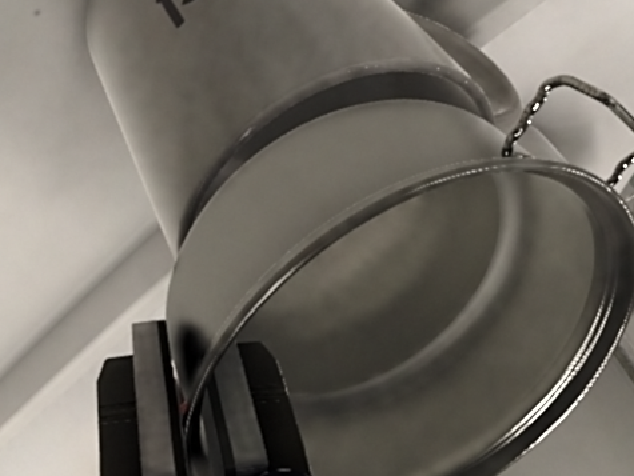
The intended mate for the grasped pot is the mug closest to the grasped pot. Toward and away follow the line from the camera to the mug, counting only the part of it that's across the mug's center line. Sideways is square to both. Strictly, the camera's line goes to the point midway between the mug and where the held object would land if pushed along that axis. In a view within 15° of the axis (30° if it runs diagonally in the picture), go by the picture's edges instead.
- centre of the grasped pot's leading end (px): [355, 273]
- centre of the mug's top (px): [349, 212]
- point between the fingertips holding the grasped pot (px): [178, 355]
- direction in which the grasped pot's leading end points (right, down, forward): [-0.35, -0.65, 0.68]
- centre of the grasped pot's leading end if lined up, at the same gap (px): [373, 247]
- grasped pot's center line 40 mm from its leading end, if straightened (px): [443, 421]
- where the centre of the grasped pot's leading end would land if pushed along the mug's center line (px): [333, 238]

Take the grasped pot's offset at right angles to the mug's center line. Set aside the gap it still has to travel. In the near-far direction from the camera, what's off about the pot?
It's too far from the camera.

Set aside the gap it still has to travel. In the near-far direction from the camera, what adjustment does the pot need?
Move it nearer the camera.

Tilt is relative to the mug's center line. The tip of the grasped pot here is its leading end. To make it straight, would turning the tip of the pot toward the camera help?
Yes

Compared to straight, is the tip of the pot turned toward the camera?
No
